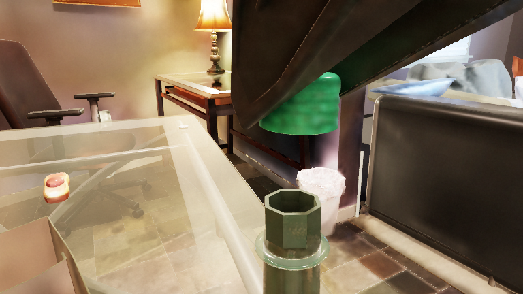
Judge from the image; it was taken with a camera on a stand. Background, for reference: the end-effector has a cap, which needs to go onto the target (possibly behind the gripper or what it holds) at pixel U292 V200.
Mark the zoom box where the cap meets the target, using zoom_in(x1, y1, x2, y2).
zoom_in(200, 60, 370, 230)
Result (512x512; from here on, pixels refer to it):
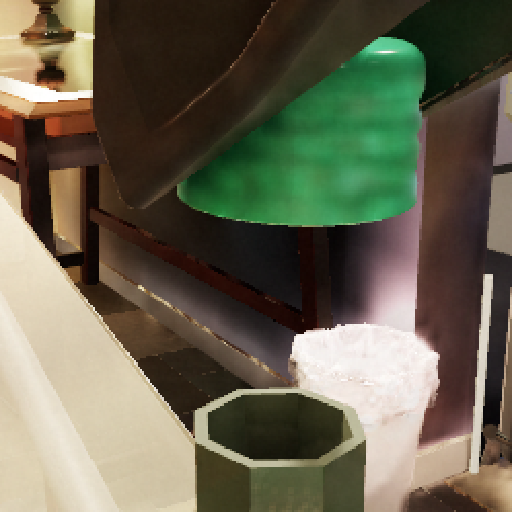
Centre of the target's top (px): (277, 424)
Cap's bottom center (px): (295, 196)
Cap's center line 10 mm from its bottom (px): (299, 103)
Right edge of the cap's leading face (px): (415, 199)
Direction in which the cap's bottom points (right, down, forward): [-0.01, 0.95, 0.30]
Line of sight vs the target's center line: 62 degrees
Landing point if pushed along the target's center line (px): (291, 413)
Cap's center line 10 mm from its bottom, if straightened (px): (296, 104)

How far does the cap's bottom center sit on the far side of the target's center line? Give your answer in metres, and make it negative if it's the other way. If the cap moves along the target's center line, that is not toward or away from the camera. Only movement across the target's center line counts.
0.0028
